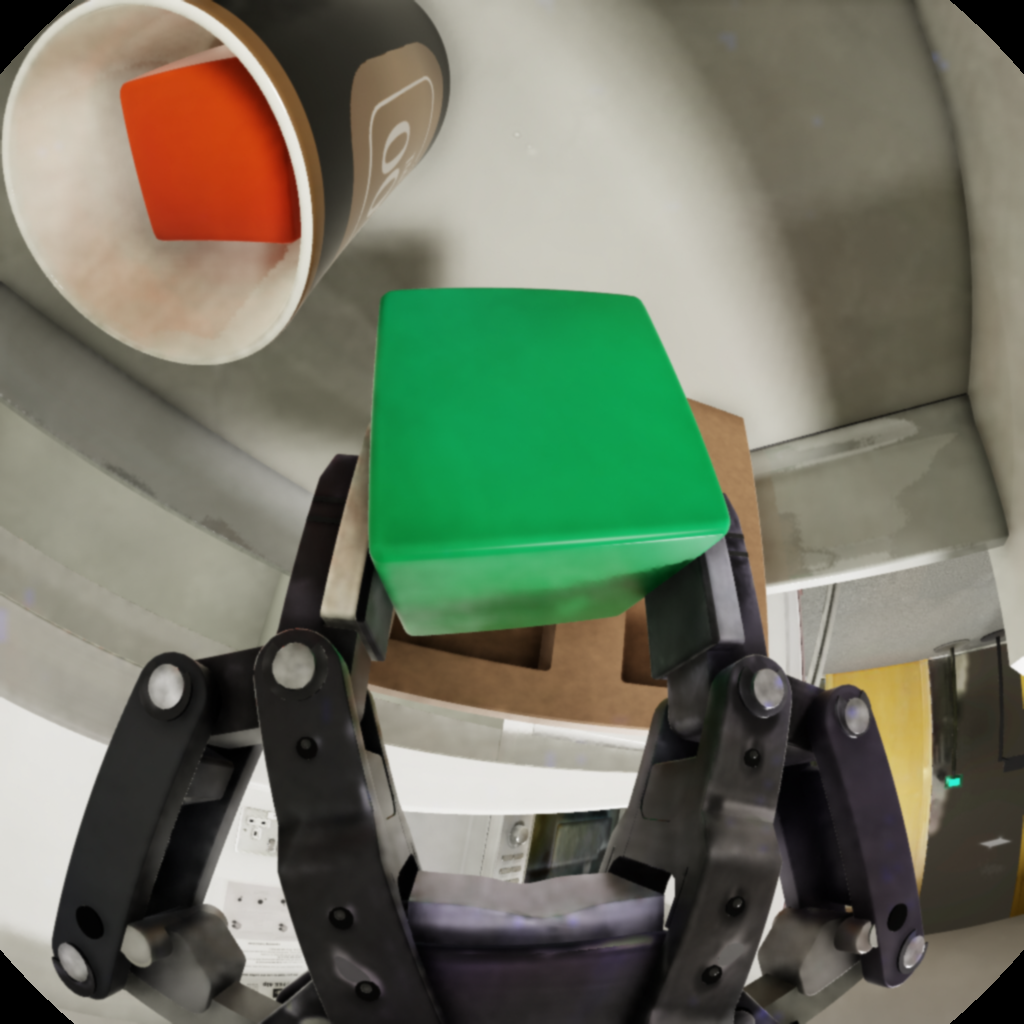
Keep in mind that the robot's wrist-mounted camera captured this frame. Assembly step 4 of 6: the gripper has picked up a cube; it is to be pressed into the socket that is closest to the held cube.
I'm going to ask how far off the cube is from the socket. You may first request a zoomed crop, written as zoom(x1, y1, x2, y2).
zoom(230, 330, 670, 770)
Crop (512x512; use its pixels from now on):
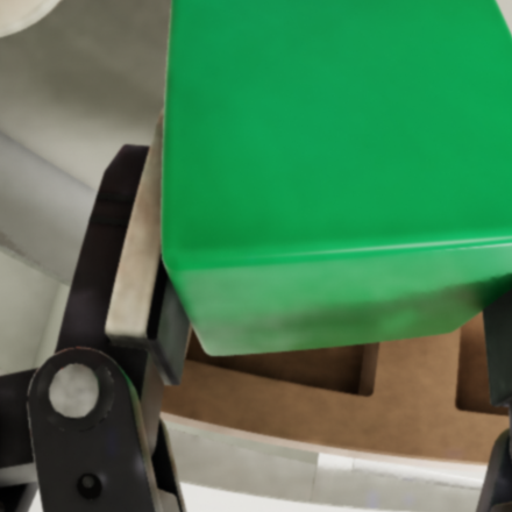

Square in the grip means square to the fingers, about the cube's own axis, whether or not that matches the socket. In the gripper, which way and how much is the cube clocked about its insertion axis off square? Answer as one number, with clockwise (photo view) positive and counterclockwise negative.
-10°

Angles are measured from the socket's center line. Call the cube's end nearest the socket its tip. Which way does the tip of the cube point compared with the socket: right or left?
Right

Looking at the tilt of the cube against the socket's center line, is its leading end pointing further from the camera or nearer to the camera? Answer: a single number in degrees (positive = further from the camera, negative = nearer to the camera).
3

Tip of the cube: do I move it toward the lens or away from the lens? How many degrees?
Toward the lens, 3°

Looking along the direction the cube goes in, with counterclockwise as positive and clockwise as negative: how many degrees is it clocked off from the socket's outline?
16°
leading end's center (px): (318, 228)
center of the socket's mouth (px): (293, 286)
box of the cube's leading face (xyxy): [196, 125, 455, 358]
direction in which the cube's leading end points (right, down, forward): [-0.12, 0.44, 0.89]
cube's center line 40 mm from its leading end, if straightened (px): (366, 107)
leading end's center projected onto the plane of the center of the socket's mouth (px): (295, 287)
